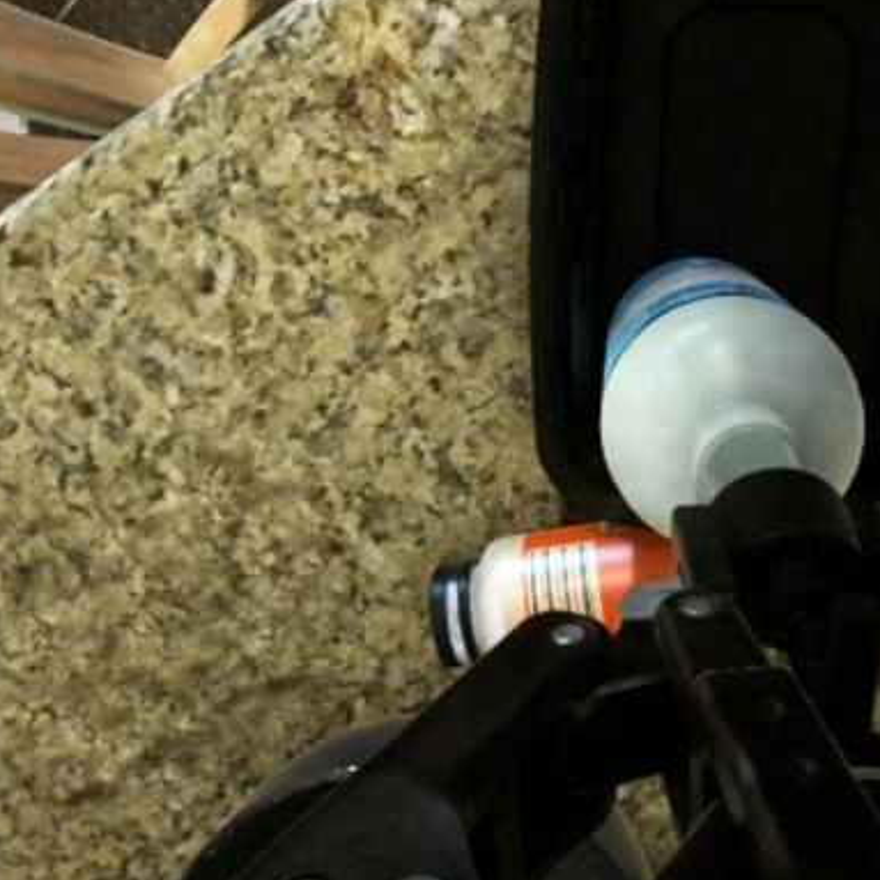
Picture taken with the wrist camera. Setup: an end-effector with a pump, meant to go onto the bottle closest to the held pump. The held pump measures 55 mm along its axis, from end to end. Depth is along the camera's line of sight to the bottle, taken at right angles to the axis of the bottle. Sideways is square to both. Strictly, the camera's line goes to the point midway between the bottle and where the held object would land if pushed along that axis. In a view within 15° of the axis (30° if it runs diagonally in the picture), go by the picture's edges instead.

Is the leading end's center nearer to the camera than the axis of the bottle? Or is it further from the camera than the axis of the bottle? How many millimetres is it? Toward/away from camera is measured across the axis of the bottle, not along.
3.9 mm further

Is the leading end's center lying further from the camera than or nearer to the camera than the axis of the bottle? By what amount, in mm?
3.9 mm further

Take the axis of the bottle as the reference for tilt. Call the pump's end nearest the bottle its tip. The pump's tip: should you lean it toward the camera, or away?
away

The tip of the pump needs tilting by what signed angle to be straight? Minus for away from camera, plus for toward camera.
-16°
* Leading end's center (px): (773, 523)
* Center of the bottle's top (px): (752, 476)
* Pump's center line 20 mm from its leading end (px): (795, 599)
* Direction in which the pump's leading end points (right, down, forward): [-0.01, -0.48, 0.88]
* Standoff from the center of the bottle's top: 17.2 mm
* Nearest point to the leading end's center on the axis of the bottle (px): (766, 506)
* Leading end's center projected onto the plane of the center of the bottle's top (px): (759, 491)
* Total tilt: 17°
